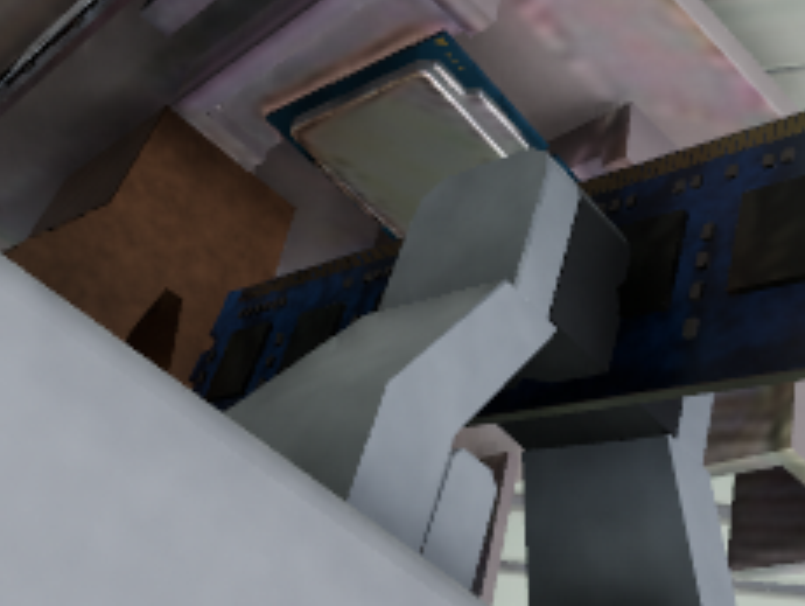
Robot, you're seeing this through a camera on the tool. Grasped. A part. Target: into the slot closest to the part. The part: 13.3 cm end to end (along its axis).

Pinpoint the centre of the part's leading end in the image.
(194, 377)

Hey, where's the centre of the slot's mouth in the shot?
(135, 380)

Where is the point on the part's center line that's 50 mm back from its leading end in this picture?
(445, 318)

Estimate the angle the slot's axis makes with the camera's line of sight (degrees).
35°

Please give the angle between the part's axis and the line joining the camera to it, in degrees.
36°

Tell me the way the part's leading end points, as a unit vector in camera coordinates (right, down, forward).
[-0.66, 0.21, 0.72]

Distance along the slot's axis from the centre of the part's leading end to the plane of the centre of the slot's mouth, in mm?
19 mm

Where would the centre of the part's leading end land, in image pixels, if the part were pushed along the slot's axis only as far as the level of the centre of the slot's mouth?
(124, 405)

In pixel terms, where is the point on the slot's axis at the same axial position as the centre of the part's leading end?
(205, 350)

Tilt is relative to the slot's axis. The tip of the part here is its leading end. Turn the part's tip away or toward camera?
toward

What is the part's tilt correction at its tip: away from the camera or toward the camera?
The tip needs 2° toward the camera.

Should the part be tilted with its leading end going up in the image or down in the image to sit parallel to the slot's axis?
Down

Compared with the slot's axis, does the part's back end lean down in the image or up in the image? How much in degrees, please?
Down, 5°

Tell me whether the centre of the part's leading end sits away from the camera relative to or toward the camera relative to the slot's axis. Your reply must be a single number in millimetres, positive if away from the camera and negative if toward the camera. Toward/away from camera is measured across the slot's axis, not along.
-4

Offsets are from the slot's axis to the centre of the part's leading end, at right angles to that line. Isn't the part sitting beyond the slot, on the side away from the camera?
No
